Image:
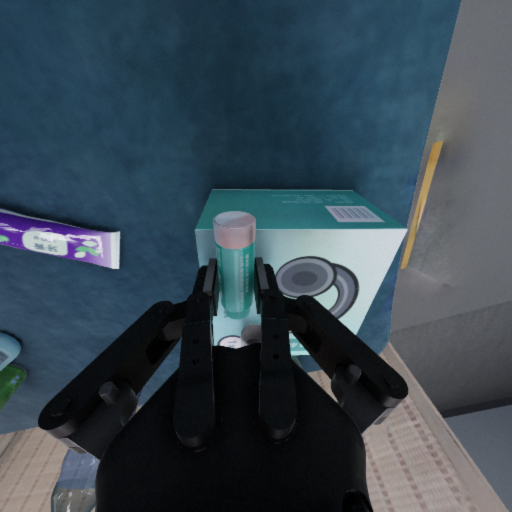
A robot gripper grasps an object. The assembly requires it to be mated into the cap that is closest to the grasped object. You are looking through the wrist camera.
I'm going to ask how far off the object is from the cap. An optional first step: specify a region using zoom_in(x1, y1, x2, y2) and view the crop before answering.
zoom_in(160, 230, 340, 410)
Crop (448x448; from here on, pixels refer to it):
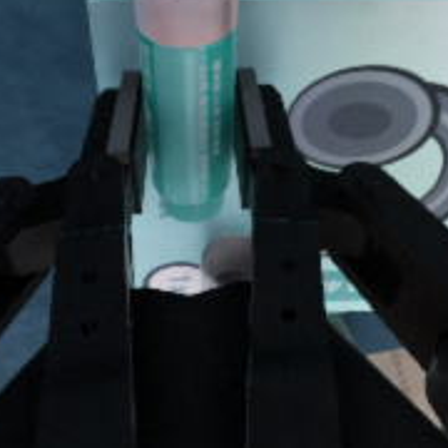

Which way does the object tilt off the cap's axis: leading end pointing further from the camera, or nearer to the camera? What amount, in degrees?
Further, 1°

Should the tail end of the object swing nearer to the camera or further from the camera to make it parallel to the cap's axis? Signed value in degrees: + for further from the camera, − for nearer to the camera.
1

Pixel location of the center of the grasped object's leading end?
(192, 197)

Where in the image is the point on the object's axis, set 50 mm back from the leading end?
(188, 72)

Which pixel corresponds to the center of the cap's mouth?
(235, 260)

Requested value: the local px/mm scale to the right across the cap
2.7

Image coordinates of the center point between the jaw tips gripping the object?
(190, 107)

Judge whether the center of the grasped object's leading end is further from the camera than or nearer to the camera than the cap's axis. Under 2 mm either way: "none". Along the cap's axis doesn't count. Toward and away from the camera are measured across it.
Nearer

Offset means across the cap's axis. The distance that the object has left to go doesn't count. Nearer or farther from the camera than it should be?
nearer

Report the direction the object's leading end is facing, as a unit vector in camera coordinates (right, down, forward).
[-0.03, 0.83, 0.56]

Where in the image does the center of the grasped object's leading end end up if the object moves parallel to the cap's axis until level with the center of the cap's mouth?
(194, 266)

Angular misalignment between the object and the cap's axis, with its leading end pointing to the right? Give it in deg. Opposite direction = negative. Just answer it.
0

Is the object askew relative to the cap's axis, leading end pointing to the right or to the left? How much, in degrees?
0°
